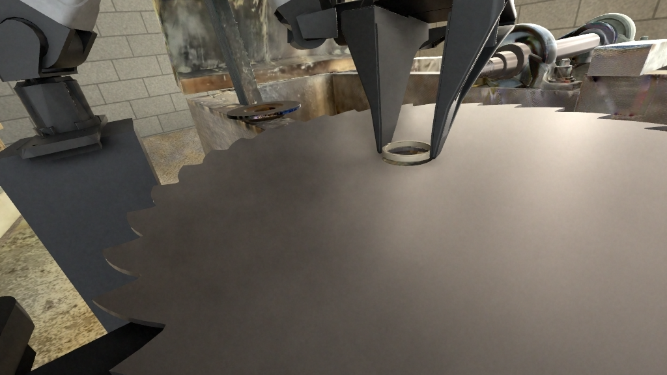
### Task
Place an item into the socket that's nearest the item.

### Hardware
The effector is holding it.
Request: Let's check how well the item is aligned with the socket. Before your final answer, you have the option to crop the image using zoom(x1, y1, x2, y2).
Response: zoom(380, 100, 480, 200)
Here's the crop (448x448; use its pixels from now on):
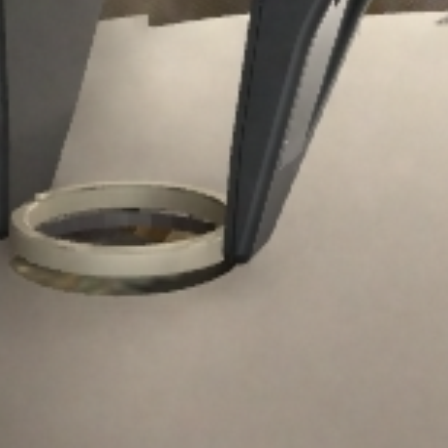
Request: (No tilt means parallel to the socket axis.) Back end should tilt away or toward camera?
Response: toward
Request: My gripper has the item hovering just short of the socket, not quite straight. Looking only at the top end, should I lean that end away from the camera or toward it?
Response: Toward the camera.
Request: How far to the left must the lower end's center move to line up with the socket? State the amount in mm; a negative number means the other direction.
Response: 0
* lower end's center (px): (124, 237)
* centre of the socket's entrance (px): (122, 251)
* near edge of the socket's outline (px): (121, 296)
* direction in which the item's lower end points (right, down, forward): [0.09, 0.90, 0.42]
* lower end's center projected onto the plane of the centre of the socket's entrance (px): (124, 250)
